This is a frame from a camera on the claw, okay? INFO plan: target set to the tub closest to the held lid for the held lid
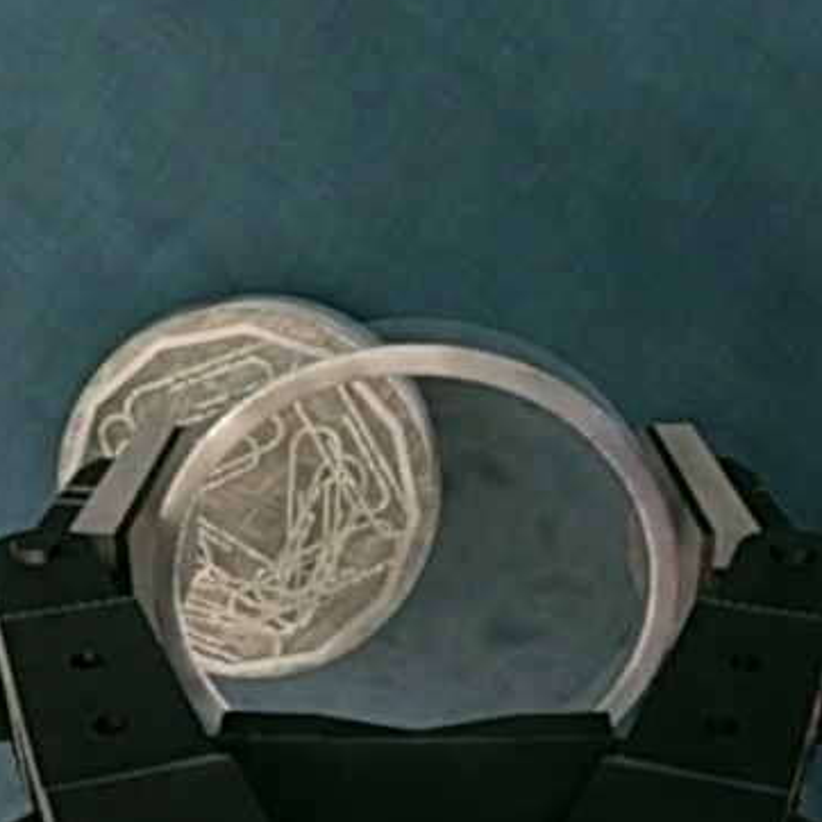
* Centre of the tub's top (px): [237, 504]
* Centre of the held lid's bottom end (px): [414, 555]
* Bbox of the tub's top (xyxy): [63, 324, 418, 672]
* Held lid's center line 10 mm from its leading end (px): [414, 594]
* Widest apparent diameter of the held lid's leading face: 488 px
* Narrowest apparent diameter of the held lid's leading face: 430 px
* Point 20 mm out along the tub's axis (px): [215, 535]
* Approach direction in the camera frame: [0.05, 0.02, 1.00]
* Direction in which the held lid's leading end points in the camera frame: [0.05, -0.19, 0.98]
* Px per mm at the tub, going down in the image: 6.4
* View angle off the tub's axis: 15 degrees
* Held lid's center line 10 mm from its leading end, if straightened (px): [415, 577]
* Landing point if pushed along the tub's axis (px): [413, 504]
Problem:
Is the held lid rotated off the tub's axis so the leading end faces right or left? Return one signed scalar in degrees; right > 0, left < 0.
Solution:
0
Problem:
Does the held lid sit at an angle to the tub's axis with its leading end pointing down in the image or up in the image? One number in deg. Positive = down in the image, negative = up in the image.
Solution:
-12
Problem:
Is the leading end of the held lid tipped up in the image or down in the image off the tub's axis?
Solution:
Up
